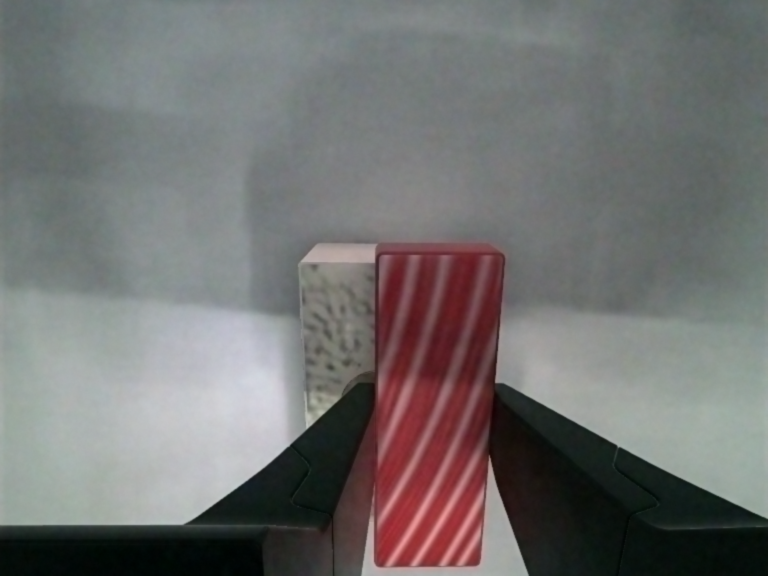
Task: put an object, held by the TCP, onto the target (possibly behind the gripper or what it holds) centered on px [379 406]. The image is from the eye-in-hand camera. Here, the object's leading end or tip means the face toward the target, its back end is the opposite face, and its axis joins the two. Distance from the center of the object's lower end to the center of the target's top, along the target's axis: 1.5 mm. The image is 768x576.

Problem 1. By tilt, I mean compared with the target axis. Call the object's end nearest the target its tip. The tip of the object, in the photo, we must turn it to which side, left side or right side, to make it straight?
right
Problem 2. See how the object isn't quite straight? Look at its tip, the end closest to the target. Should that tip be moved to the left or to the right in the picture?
Right
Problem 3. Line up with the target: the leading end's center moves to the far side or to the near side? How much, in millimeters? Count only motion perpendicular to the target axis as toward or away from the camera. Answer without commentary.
2.4 mm to the far side
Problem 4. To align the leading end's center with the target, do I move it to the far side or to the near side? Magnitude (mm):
2.4 mm to the far side
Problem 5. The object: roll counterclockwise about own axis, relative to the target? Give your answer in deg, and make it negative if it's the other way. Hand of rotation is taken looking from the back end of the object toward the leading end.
0
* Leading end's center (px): [427, 400]
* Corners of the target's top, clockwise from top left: [296, 261], [463, 263], [449, 528], [309, 524]
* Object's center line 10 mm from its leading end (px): [433, 423]
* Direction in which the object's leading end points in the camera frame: [-0.02, -0.27, 0.96]
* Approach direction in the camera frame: [0.03, -0.28, 0.96]
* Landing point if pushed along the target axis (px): [427, 397]
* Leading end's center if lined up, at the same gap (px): [379, 409]
